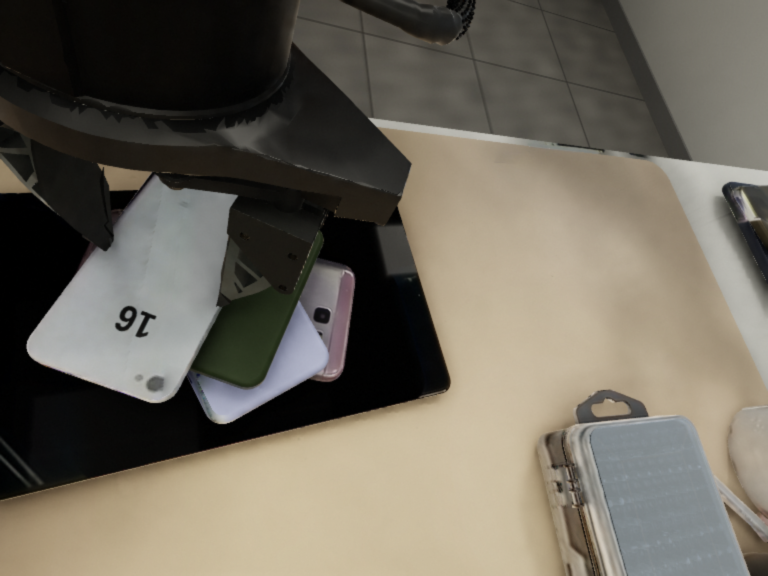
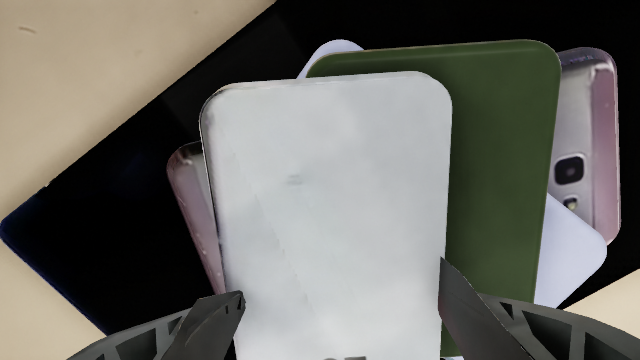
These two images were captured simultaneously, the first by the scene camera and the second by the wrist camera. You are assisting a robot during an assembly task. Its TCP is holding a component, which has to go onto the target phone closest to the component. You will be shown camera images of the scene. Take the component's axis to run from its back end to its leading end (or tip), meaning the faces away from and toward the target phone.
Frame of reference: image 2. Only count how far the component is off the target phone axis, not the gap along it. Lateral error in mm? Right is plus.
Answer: -30 mm
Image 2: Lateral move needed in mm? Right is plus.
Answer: 30 mm
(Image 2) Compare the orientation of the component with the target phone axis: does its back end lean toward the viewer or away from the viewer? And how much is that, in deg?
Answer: 1° away
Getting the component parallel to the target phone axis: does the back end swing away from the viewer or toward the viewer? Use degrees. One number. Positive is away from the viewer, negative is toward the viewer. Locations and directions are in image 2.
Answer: -1
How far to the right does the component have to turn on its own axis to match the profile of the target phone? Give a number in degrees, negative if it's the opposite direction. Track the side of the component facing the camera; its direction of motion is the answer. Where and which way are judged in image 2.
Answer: 0
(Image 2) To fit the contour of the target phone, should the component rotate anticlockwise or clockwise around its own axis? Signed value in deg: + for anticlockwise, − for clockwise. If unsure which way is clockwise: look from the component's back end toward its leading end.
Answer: 0
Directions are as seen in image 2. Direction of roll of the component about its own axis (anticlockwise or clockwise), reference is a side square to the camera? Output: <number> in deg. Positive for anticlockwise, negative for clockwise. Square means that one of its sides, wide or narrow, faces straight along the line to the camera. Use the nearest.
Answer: -1
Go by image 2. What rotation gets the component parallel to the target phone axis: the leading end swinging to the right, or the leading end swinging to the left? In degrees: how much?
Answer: 0°
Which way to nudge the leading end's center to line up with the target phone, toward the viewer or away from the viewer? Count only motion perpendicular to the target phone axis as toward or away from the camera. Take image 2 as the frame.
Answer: Toward
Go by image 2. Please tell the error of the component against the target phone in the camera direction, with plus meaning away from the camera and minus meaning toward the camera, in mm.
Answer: +6 mm
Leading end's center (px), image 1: [167, 273]
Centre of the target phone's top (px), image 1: [236, 277]
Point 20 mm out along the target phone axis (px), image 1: [236, 260]
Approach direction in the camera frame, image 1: [-0.32, 0.39, 0.86]
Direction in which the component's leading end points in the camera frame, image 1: [-0.32, 0.37, 0.87]
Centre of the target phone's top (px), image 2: [430, 226]
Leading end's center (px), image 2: [333, 275]
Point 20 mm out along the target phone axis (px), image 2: [450, 263]
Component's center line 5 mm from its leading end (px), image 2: [334, 285]
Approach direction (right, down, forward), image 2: [-0.01, -0.35, 0.94]
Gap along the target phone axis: 3 mm
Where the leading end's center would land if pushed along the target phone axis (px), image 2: [333, 269]
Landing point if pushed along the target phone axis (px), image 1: [168, 275]
